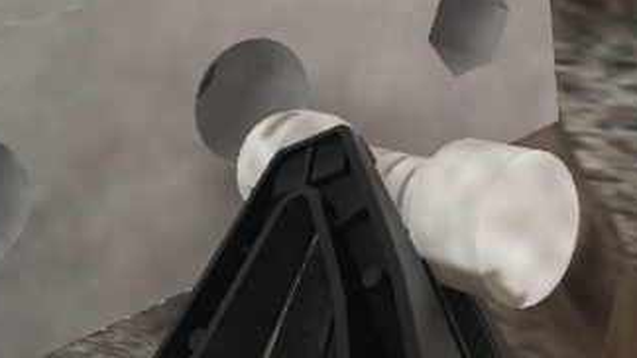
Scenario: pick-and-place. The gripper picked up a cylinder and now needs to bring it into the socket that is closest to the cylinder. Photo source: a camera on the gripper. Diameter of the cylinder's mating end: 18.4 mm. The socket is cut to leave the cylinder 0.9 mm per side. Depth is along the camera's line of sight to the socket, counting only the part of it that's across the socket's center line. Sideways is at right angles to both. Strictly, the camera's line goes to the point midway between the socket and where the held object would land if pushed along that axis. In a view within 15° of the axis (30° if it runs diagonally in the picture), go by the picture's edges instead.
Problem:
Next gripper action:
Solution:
Tilt the cylinder's back end 8.2° toward the bottom of the picture, pivoting on its leading end. Shift the cylinder 7 mm toward the top of the picture and 8 mm nearer to the camera. Then guide it straight in.
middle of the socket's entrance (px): [254, 101]
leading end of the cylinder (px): [280, 165]
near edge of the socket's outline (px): [203, 74]
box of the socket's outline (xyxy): [194, 38, 309, 164]
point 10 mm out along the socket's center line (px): [286, 116]
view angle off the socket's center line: 32.6°
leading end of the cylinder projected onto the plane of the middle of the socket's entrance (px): [271, 160]
